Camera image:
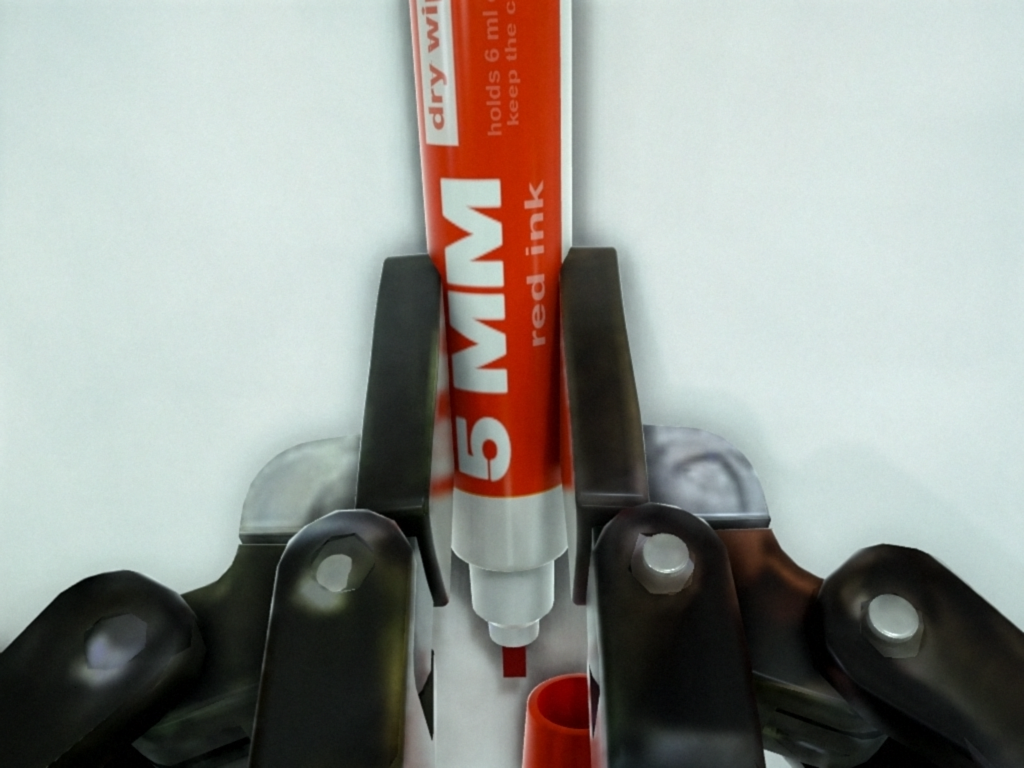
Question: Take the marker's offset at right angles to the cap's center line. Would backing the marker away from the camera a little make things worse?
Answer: Yes

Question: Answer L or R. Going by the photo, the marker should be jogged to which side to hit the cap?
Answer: R

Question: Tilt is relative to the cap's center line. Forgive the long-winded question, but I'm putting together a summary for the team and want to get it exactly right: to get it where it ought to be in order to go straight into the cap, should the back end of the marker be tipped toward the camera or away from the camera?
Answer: Away

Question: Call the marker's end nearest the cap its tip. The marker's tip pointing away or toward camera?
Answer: away

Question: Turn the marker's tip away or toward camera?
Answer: toward
